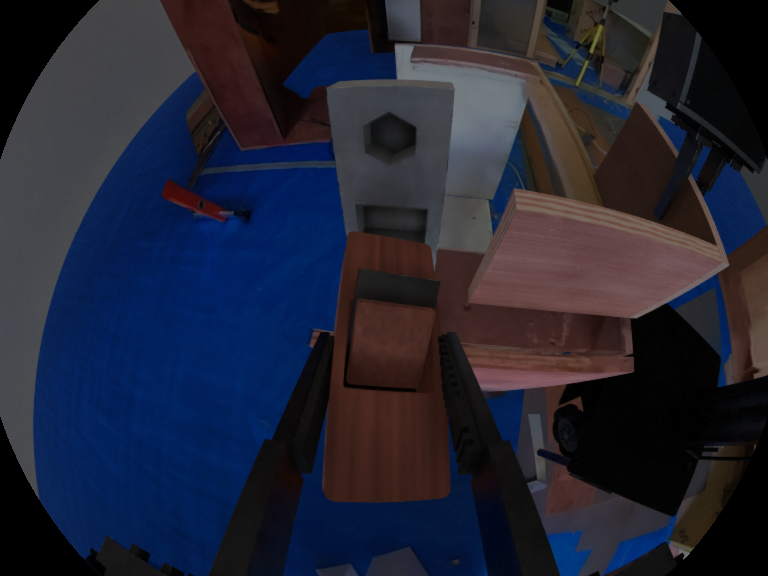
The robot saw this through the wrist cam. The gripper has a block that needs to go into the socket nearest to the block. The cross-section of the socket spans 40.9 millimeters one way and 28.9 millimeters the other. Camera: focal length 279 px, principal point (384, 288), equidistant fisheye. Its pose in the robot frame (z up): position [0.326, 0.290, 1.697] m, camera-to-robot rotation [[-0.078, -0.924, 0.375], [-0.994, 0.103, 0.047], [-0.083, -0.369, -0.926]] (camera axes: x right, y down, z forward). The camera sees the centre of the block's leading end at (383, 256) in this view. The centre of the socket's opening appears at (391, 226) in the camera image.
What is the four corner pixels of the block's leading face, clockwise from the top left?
(348, 230), (430, 244), (413, 278), (341, 267)

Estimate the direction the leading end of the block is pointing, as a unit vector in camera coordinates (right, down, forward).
[0.01, -0.82, 0.58]

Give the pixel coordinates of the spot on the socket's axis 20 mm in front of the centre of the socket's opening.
(385, 249)

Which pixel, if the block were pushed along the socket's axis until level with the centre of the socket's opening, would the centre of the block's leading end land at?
(391, 222)

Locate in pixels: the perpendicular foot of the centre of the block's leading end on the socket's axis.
(383, 260)

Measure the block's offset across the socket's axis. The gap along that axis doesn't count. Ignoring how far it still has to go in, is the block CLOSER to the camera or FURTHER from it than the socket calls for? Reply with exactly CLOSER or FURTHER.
CLOSER

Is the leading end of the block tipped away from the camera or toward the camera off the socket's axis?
Toward

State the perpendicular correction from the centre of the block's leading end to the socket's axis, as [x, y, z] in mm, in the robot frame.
[-0.9, 0.7, -3.0]

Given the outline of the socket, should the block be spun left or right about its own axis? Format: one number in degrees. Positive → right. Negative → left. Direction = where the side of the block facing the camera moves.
-15

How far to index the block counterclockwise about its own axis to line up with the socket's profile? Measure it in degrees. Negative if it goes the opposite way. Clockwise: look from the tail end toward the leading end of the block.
15

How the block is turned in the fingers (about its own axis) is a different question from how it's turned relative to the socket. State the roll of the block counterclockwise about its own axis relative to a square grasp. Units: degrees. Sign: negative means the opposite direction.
-14

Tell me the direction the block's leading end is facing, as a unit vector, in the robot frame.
[0.97, -0.07, -0.23]

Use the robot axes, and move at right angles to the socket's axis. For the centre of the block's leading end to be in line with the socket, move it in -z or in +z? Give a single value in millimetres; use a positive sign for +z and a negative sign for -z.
-3

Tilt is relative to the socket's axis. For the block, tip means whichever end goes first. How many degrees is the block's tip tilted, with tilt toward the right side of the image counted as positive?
-9°

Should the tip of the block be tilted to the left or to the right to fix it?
The tip should be tilted to the right.

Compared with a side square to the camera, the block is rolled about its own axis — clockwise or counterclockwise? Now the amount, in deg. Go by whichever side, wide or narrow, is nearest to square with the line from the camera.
13 degrees clockwise
